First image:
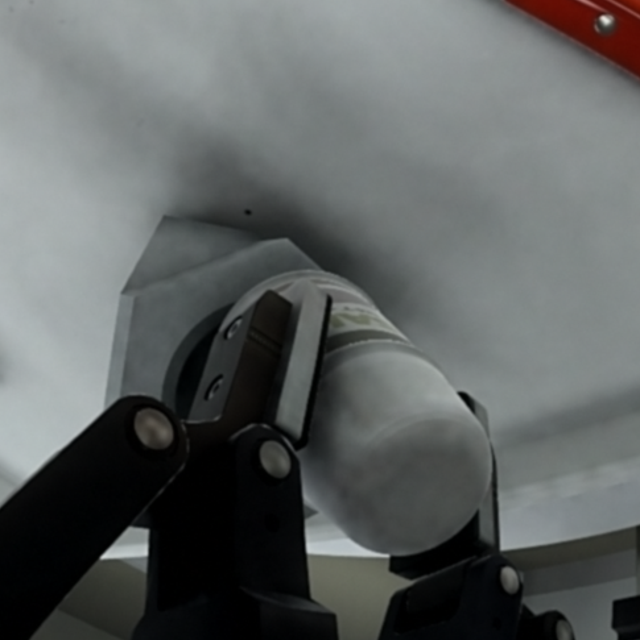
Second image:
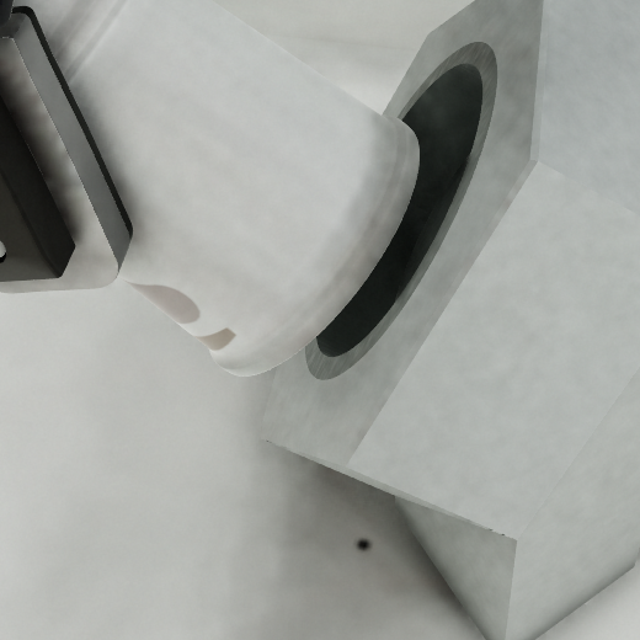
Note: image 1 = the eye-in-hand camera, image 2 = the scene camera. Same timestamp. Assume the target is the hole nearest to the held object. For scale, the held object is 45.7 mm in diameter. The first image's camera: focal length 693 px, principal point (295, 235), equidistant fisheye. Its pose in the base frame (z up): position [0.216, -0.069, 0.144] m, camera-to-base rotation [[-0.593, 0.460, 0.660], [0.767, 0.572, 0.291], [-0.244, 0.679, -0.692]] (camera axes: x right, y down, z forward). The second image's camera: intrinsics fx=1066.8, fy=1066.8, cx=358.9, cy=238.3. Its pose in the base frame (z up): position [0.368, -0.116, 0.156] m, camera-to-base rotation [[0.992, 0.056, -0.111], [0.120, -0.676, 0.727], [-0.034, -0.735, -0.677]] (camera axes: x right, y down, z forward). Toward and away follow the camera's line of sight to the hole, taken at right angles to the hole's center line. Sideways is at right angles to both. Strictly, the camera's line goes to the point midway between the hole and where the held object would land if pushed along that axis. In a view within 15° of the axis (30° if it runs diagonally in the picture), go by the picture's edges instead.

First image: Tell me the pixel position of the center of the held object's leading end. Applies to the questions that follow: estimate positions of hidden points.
(301, 358)

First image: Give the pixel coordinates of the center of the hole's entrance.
(263, 400)

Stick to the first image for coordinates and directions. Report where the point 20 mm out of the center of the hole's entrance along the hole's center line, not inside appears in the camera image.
(292, 415)

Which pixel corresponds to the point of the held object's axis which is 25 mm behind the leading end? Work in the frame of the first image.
(333, 393)

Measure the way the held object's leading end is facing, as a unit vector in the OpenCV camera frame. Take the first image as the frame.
[-0.27, -0.14, 0.95]

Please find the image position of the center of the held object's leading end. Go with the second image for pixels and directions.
(316, 247)

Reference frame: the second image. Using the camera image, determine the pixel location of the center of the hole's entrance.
(393, 208)

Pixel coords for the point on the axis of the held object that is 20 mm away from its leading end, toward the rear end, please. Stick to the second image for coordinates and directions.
(212, 170)

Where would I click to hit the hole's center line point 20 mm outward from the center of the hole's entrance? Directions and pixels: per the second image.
(269, 145)

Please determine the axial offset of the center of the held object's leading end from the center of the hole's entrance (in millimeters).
5.4 mm

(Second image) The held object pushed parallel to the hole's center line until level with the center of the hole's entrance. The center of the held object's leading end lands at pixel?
(347, 261)

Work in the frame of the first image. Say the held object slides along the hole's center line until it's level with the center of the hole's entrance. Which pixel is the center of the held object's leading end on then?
(293, 356)

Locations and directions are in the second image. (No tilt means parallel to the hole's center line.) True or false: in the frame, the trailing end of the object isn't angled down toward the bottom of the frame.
True

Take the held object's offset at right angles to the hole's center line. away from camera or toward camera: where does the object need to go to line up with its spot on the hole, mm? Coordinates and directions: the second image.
toward camera, 9.8 mm

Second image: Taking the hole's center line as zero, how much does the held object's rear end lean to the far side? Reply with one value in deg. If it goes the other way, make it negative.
-8

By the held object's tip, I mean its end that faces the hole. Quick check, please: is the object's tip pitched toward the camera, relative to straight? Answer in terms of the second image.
No

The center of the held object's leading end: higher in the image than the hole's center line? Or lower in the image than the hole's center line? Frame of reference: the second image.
Lower

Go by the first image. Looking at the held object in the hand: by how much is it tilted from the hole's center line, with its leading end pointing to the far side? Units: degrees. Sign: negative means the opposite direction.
2

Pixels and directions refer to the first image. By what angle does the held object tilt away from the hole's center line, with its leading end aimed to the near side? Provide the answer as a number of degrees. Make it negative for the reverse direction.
-2
